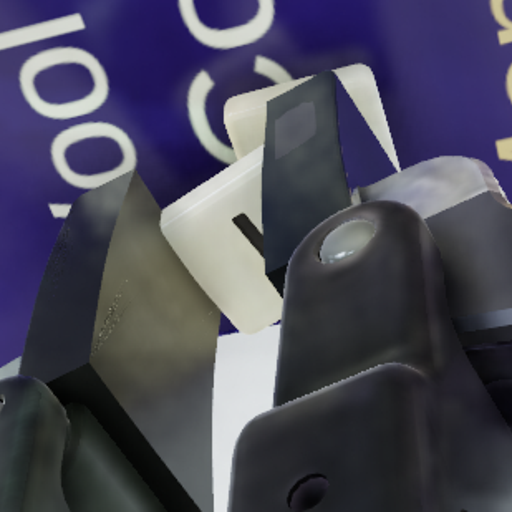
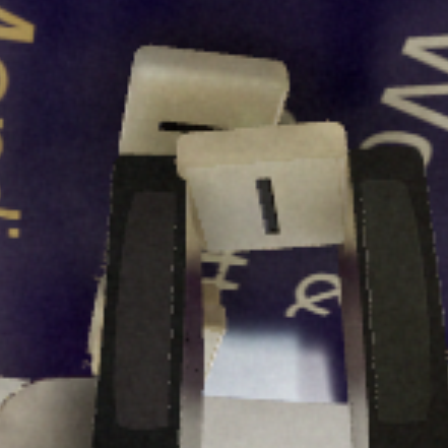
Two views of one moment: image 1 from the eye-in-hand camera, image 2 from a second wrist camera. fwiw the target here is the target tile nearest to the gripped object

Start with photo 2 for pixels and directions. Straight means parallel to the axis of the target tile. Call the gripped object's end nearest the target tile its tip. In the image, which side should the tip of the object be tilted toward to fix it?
Left

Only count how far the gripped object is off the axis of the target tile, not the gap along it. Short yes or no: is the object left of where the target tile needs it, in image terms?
No

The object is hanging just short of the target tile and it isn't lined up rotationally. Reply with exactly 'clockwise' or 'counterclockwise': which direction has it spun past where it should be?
counterclockwise

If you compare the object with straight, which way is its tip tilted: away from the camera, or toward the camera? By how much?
Toward the camera, 4 degrees

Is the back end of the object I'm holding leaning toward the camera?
No.

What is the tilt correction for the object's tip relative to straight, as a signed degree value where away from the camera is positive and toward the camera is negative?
+4°
